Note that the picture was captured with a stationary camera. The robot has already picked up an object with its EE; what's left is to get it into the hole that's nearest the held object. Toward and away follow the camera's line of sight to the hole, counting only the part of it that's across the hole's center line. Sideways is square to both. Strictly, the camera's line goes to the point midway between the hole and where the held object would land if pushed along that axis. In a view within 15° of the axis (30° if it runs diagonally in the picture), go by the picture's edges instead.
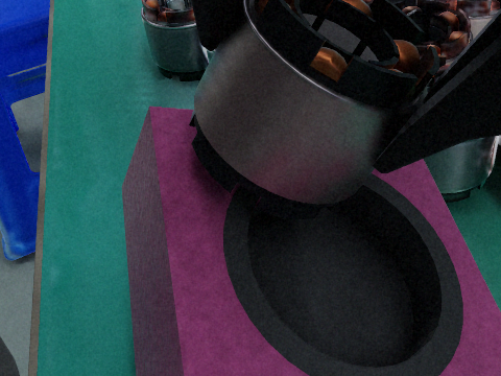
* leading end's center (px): x=268, y=151
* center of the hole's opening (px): x=347, y=258
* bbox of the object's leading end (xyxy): [189, 94, 342, 219]
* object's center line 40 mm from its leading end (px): x=352, y=17
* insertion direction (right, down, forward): [-0.36, 0.71, 0.61]
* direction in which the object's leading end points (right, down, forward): [-0.44, 0.75, 0.49]
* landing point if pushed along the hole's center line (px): x=258, y=168

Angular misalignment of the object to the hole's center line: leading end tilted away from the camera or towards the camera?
towards

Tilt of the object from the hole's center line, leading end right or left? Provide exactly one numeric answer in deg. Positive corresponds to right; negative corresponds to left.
-1

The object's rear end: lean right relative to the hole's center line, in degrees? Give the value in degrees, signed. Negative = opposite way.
+1

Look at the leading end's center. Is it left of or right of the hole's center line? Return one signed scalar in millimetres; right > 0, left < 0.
-29

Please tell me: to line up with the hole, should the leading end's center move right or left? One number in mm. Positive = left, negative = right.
-29

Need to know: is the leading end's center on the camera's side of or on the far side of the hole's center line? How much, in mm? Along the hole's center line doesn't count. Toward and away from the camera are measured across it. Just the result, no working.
far side, 7 mm
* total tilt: 9°
